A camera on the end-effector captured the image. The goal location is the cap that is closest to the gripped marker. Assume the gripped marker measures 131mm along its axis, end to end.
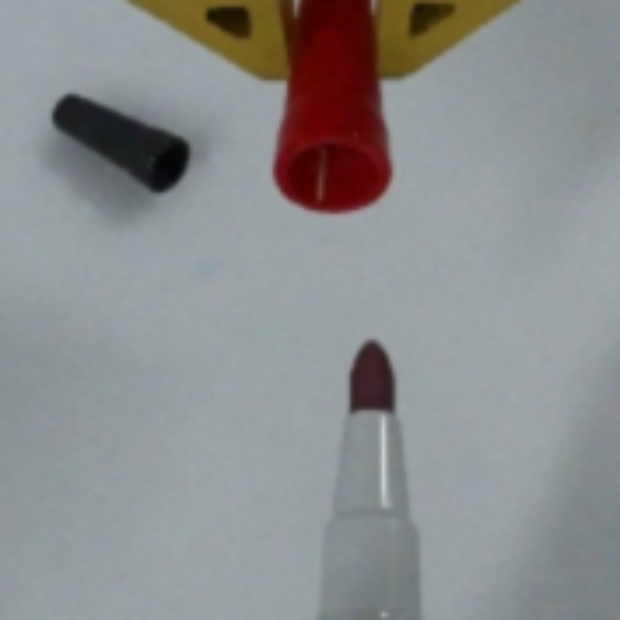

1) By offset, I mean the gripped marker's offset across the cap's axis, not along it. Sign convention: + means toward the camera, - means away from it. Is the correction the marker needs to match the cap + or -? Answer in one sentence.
The correction is -.

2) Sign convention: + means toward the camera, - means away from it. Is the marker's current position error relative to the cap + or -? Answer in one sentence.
The error is +.

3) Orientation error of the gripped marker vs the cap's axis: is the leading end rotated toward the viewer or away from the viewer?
Toward

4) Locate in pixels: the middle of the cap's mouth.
(332, 176)

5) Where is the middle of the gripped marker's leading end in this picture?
(372, 342)

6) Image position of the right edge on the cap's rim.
(377, 177)

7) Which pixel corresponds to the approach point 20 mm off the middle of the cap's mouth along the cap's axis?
(329, 316)

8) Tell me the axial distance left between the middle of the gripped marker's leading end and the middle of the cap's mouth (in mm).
25

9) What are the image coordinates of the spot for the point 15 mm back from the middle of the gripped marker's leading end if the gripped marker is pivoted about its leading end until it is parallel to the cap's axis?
(372, 474)

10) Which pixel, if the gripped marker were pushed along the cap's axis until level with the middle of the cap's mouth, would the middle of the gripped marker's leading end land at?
(371, 164)
